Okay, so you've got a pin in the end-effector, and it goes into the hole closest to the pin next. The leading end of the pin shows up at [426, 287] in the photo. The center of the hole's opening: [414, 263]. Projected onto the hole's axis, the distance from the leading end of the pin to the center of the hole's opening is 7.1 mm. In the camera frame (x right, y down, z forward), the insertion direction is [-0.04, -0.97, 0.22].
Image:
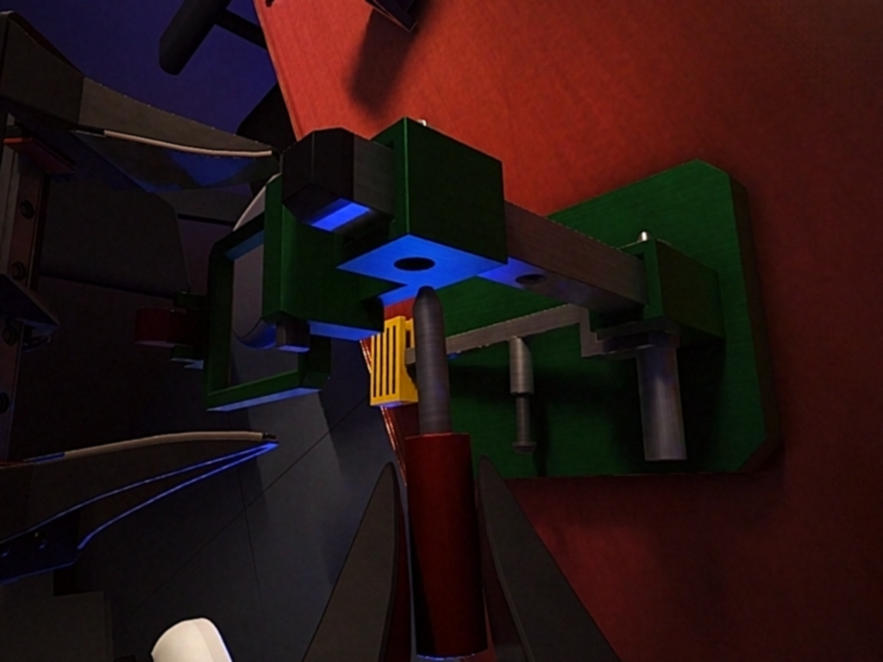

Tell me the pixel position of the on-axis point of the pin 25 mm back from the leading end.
[435, 415]

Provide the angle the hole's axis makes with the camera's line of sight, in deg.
71

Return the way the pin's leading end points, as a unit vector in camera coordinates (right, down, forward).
[-0.07, -0.97, 0.24]

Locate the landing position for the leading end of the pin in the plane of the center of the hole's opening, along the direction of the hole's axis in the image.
[424, 252]

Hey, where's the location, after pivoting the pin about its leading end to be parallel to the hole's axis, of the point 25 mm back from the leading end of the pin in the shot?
[430, 415]

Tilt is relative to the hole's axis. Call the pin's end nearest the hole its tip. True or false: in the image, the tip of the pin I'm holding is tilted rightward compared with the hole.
False

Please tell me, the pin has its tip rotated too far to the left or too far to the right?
Too far to the left.

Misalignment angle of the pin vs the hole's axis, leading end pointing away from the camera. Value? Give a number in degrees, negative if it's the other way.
1

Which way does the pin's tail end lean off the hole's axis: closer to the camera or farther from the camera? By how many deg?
1 deg closer

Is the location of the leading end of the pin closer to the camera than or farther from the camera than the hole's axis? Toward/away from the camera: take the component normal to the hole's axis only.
Closer

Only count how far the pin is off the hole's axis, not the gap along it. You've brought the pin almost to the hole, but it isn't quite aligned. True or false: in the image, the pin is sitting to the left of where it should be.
False

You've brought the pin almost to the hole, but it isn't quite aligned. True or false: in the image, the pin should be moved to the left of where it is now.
True
